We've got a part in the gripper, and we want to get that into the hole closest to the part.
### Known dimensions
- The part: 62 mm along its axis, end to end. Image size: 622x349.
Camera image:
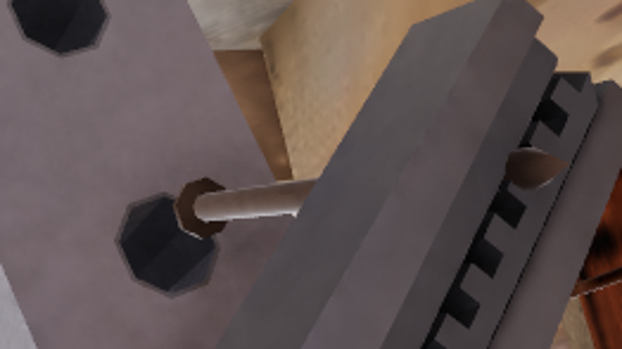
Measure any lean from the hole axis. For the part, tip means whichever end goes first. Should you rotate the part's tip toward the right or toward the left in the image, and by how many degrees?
Toward the right, 4°
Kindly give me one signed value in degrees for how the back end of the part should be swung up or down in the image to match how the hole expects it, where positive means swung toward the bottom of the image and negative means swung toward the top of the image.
-18°
